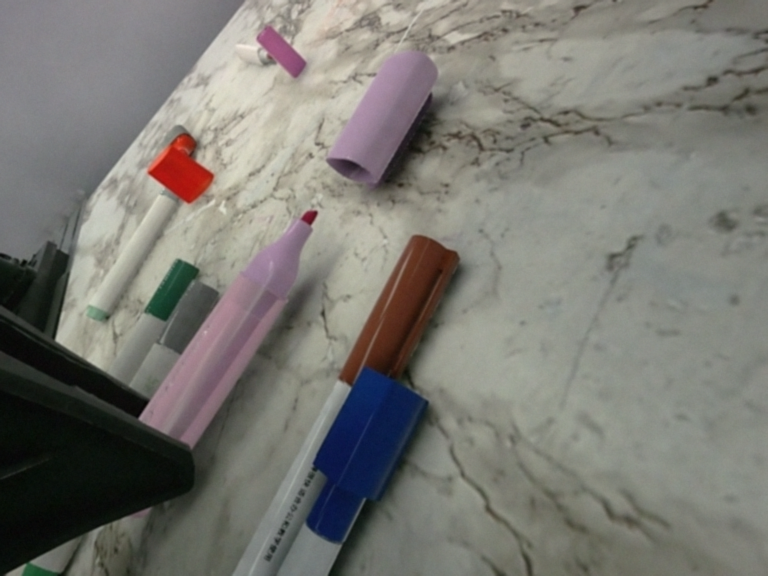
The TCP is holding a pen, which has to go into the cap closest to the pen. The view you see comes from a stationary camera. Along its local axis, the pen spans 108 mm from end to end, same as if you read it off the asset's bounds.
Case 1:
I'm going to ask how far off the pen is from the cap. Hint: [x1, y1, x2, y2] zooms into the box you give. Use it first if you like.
[250, 80, 450, 280]
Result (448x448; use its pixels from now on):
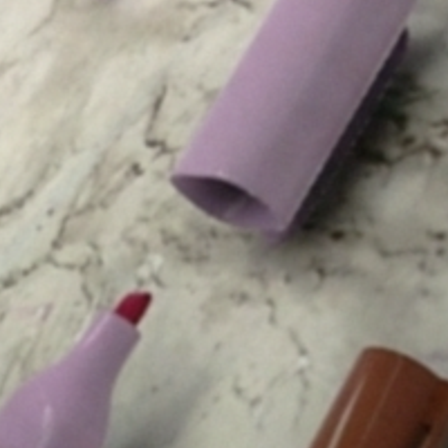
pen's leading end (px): (144, 291)
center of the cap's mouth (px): (226, 203)
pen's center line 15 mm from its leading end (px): (89, 373)
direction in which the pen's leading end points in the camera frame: [0.53, -0.84, 0.14]
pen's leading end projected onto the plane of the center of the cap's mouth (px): (202, 194)
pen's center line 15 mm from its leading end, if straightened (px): (94, 376)
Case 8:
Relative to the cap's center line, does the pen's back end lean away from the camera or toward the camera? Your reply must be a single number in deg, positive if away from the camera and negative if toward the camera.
-1
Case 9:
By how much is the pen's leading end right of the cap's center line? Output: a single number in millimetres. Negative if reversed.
-3.8
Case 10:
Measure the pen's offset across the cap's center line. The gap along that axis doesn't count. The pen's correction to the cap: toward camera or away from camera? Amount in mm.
Toward camera, 3.0 mm.
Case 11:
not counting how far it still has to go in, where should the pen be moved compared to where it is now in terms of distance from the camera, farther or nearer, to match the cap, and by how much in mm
nearer, 3.0 mm
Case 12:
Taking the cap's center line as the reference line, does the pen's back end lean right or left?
left
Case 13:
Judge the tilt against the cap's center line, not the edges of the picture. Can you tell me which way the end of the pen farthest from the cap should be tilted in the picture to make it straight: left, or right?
Right
